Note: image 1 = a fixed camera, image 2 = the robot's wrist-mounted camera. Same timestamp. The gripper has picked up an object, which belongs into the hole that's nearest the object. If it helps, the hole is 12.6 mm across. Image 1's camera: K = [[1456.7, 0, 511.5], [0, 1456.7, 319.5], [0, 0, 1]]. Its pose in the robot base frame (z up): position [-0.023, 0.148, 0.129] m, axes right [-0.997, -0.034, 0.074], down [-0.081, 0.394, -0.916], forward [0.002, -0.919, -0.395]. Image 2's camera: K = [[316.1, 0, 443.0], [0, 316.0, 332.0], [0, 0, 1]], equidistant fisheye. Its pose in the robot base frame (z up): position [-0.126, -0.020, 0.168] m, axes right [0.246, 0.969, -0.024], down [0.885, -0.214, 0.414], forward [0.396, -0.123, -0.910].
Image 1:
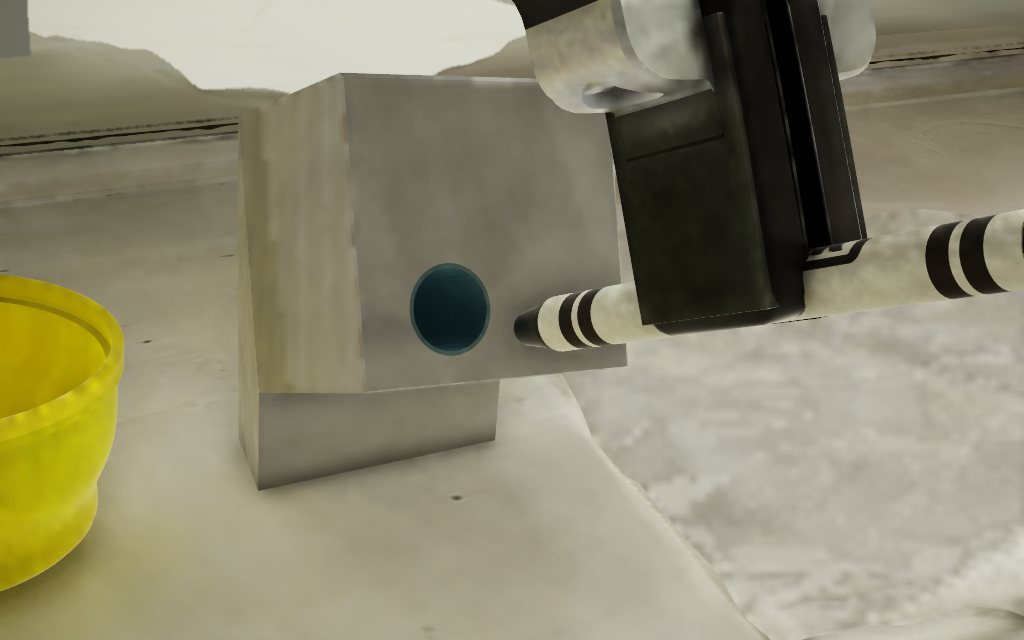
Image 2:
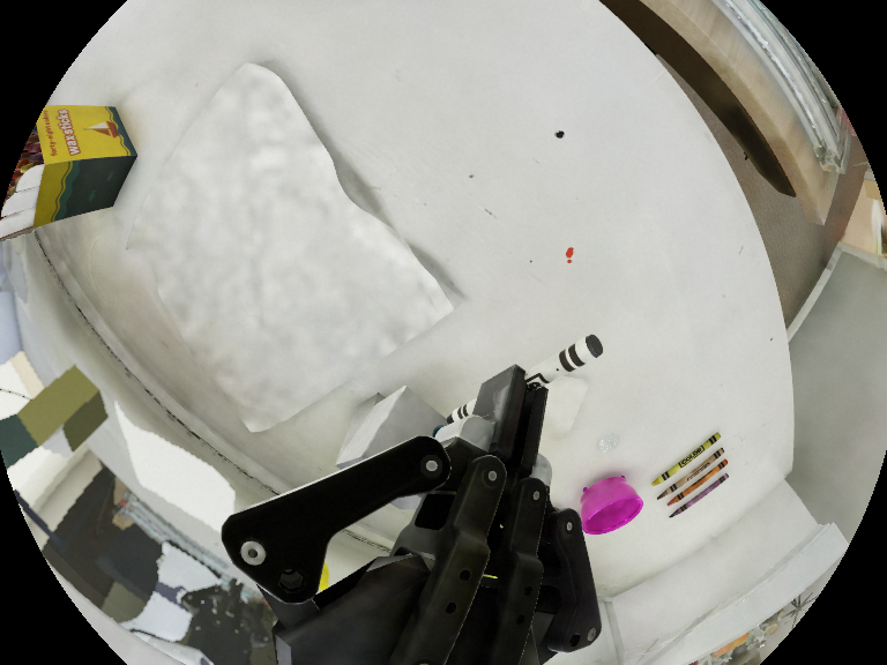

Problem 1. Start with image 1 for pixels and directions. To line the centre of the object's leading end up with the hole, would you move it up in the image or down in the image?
Up
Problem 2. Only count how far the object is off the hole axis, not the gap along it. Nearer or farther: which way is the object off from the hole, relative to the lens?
Farther
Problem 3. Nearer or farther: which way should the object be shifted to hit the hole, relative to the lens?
Nearer
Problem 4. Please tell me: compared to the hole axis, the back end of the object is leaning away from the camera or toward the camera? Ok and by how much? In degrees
Away, 4°
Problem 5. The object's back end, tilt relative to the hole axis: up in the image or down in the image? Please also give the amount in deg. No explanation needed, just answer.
Up, 3°
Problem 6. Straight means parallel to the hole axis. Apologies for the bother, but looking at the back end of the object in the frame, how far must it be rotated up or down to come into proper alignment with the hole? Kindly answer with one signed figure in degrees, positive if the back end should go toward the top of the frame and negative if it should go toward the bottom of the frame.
-3°
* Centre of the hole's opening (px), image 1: [450, 309]
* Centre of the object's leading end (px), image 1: [523, 329]
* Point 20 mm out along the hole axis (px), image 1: [522, 302]
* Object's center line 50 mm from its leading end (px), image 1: [773, 289]
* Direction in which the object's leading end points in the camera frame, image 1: [-0.58, 0.10, 0.81]
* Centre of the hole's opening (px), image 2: [443, 437]
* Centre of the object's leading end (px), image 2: [449, 420]
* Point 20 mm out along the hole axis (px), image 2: [467, 429]
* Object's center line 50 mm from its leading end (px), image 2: [517, 387]
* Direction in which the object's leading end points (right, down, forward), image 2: [-0.51, 0.46, 0.72]
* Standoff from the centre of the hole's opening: 11 mm
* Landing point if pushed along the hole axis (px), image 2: [437, 425]
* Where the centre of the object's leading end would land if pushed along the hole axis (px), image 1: [486, 331]
